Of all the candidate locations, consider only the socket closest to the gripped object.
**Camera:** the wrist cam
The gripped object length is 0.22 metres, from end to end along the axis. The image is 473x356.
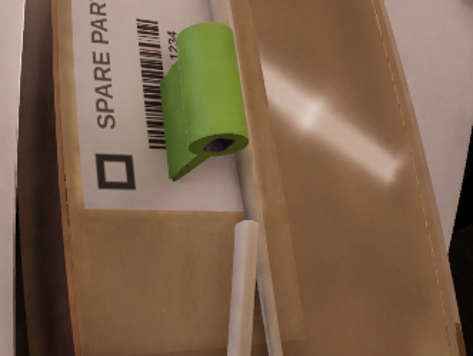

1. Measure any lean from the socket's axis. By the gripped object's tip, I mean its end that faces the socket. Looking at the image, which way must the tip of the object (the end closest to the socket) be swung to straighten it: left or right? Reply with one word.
left
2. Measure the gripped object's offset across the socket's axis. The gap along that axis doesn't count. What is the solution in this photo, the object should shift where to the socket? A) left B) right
A
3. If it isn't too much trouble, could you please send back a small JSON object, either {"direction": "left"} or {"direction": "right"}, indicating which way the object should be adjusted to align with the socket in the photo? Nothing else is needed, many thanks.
{"direction": "left"}
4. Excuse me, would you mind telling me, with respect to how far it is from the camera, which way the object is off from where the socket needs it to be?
Too near the camera
